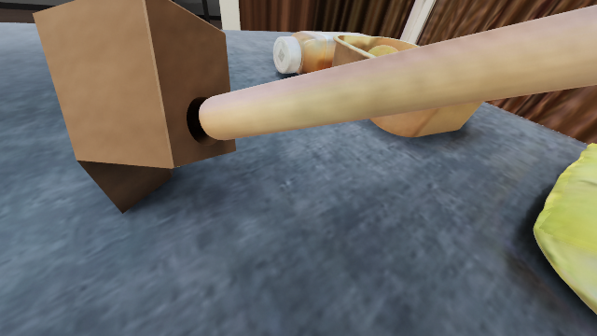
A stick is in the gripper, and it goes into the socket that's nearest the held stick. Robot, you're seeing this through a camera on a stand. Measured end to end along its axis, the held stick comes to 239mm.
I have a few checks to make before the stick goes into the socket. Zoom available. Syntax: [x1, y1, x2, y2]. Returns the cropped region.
[150, 30, 350, 230]
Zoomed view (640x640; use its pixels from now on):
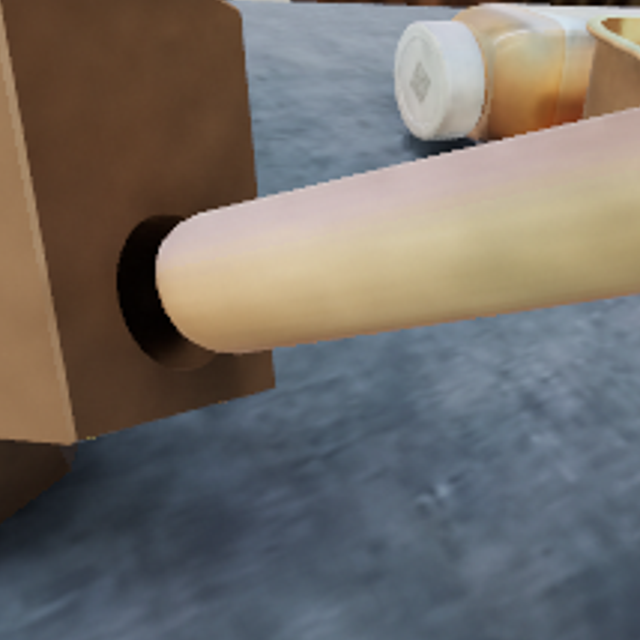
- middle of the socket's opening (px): [182, 294]
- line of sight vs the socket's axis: 48°
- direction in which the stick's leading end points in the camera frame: [-0.94, 0.07, 0.32]
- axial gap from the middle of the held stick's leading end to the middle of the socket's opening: 1 mm
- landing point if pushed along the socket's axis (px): [182, 291]
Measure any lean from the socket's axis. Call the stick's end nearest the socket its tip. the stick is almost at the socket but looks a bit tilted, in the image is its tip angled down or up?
its tip is angled down.
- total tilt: 8°
